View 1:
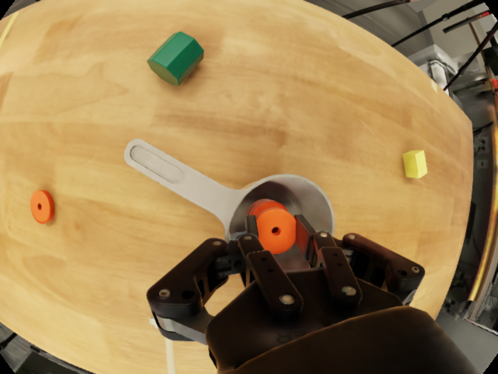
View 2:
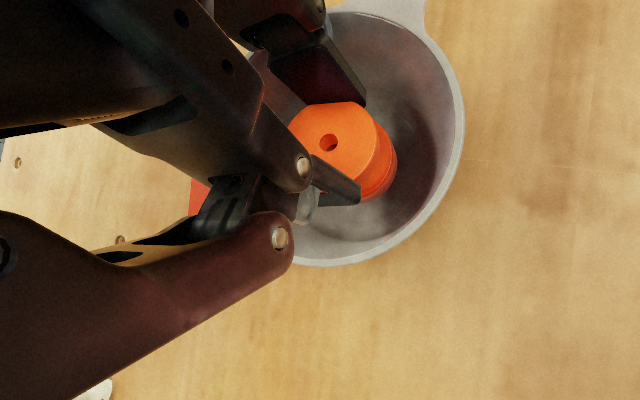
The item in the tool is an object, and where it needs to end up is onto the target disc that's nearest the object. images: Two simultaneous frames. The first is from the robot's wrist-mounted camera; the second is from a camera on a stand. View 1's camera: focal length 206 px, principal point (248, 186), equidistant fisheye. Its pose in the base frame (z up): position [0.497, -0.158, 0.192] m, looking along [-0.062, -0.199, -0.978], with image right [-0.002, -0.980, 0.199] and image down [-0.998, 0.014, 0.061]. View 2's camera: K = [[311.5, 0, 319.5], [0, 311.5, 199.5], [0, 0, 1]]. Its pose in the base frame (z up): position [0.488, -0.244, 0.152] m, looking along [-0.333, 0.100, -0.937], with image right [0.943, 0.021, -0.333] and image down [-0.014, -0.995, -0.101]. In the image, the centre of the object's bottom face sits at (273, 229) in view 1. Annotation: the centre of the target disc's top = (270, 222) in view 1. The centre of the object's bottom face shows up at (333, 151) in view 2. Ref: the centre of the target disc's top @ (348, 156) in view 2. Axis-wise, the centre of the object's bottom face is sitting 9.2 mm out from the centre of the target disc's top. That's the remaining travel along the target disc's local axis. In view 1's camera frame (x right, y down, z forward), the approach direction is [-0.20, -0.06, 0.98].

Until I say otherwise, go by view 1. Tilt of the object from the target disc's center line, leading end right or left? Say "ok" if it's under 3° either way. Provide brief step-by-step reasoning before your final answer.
Leading end at (273, 229)
10 mm back along its center line: (275, 232)
If it were straight, that would be at (277, 232)
The difference has a component of 1.7 px left
At about 1.19 px/mm, that's 1.7 / 1.19 = 1.4 mm
Its tail end leans asin(1.4 / 10) = 8° that way, so its leading end points right
Final answer: Right
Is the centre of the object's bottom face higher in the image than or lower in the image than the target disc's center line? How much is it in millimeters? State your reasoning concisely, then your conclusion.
Leading end at (273, 229), target disc at (270, 222)
Gap along the axis ≈ 9.2 mm
Pushed straight on, it lands at (270, 226)
Its miss has a component of 4.5 px down in the image
Scale that way ≈ 1.1 px/mm
Offset = 4.5 / 1.1 = 4.1 mm
Final answer: 4.1 mm lower
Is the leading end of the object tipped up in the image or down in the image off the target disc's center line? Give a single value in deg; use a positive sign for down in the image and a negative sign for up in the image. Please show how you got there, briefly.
Leading end at (273, 229)
10 mm back along its center line: (275, 232)
If it were straight, that would be at (277, 232)
The difference has a component of 0.6 px up in the image
At about 1.21 px/mm, that's 0.6 / 1.21 = 0.5 mm
Its tail end leans asin(0.5 / 10) = 3° that way, so its leading end points down in the image
Final answer: 3
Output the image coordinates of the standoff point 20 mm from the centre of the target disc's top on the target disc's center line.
(278, 228)
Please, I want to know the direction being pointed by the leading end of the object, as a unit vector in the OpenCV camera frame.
[-0.05, -0.01, 1.00]
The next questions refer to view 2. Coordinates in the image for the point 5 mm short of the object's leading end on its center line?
(330, 147)
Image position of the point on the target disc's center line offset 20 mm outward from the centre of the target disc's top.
(335, 144)
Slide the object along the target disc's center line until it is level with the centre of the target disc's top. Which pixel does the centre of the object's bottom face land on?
(339, 157)
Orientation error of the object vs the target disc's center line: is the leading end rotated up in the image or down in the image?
Down
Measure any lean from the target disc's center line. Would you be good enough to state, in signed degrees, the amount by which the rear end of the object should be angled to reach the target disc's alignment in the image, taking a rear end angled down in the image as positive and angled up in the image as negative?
+8°
